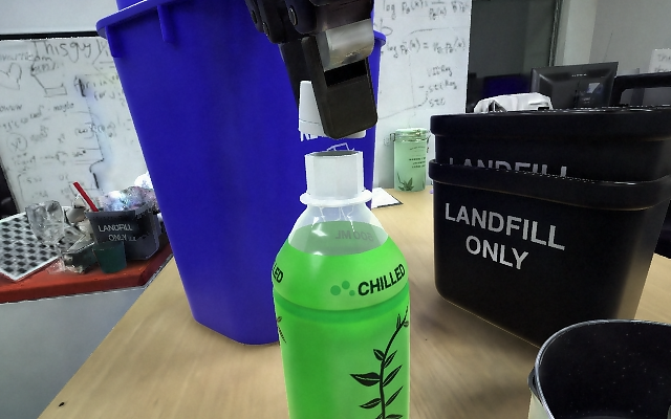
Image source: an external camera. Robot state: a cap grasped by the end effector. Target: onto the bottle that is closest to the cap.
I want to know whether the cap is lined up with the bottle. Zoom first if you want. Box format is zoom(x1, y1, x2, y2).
zoom(290, 80, 400, 190)
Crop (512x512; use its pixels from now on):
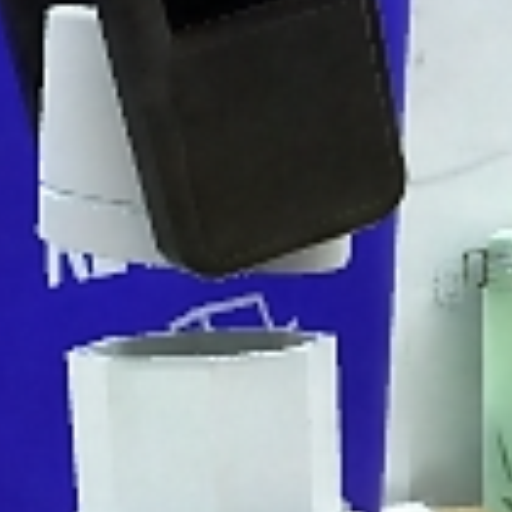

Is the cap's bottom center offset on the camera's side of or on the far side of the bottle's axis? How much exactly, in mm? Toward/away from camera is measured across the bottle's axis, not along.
Can't tell exactly from this view: somewhere between 4.0 mm to the far side and 20.0 mm to the far side. I'd look again from closer, or from another side.

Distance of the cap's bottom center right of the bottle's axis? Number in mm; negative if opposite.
-0.4

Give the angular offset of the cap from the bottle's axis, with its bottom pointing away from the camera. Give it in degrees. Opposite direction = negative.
5

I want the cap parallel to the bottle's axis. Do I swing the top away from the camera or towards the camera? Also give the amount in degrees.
5° away

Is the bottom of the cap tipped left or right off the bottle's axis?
Left

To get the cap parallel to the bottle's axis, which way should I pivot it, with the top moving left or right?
Left
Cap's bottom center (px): x=193, y=248
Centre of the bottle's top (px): x=202, y=343
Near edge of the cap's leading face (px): x=192, y=272
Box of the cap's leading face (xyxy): [38, 225, 347, 276]
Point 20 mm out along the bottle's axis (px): x=190, y=118
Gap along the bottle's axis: 8.2 mm
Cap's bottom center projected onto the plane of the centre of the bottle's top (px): x=197, y=334
